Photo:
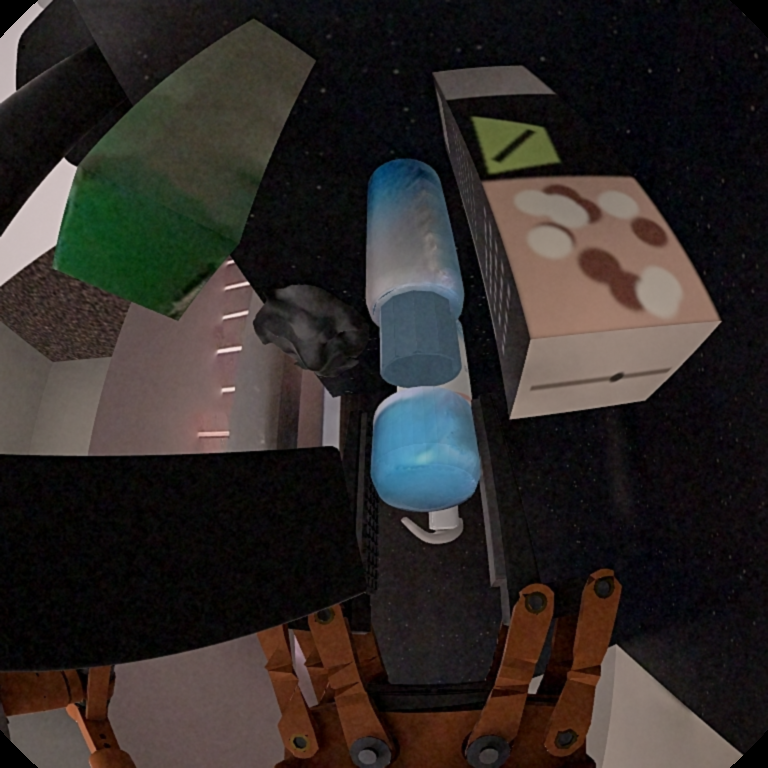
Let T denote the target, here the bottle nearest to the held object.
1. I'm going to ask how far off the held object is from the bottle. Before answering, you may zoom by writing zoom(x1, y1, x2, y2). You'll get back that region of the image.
zoom(310, 320, 520, 530)
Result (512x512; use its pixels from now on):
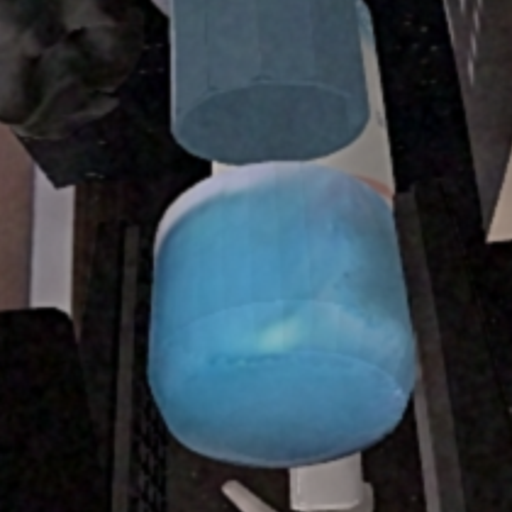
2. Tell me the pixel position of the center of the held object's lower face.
(277, 249)
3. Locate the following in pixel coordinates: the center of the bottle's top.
(270, 127)
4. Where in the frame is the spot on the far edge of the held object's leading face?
(281, 320)
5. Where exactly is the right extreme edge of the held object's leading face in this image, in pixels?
(398, 241)
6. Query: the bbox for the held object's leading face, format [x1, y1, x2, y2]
[155, 161, 398, 320]
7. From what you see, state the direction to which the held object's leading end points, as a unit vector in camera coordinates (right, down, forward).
[0.03, -0.69, 0.72]
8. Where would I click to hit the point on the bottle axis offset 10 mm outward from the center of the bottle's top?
(274, 184)
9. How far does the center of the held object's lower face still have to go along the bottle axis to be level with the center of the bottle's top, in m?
0.020 m
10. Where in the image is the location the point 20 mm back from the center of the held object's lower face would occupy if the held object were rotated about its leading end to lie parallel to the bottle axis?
(284, 373)
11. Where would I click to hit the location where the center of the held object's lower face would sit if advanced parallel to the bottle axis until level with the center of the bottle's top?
(269, 134)
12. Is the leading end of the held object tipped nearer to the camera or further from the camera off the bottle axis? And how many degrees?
further, 22.1°
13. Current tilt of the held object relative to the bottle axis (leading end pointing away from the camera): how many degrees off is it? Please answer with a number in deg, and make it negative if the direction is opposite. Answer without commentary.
22.1
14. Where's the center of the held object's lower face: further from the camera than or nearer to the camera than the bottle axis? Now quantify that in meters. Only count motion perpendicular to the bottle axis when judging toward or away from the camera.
further, 0.002 m
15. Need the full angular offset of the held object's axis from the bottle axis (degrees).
22.1°
